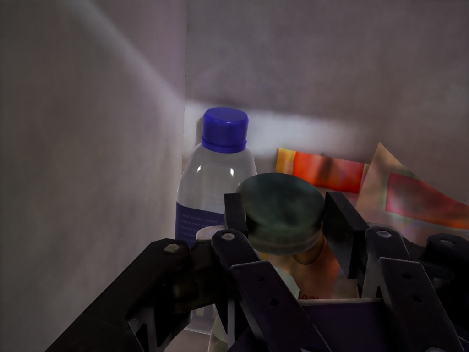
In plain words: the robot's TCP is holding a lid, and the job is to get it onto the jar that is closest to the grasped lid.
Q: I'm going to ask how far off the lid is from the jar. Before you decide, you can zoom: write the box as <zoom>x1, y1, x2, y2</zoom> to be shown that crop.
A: <zoom>160, 160, 340, 340</zoom>
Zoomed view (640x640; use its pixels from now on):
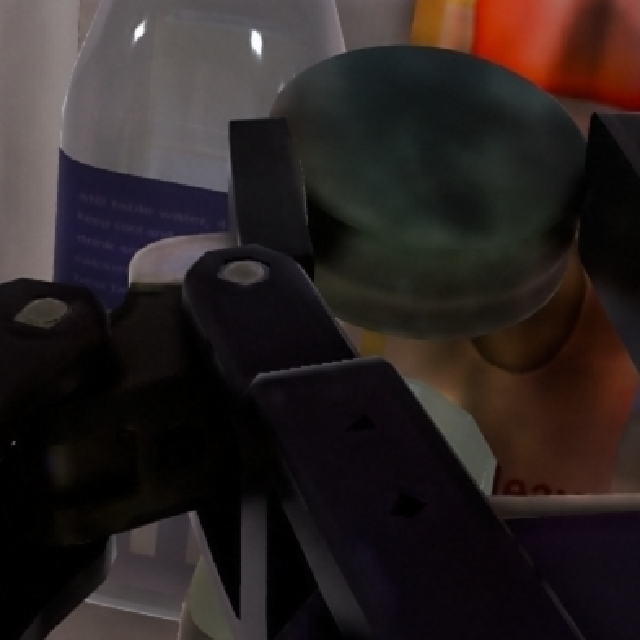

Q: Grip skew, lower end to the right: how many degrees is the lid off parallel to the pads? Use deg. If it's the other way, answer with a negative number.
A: -3

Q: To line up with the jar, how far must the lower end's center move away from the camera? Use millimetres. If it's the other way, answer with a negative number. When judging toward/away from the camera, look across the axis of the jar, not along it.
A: +1

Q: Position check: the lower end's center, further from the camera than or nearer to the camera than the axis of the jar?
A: nearer

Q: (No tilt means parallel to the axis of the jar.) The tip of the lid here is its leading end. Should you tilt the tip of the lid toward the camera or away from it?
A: toward

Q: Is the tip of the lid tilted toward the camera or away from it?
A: away

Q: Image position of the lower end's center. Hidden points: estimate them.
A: (411, 222)

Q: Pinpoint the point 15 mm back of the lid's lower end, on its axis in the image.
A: (426, 138)

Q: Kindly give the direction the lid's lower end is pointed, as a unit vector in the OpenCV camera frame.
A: [-0.07, 0.83, 0.56]

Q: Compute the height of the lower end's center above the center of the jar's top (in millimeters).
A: 44 mm

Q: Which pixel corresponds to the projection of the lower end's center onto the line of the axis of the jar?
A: (415, 219)

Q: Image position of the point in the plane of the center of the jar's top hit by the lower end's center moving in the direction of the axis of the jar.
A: (368, 454)
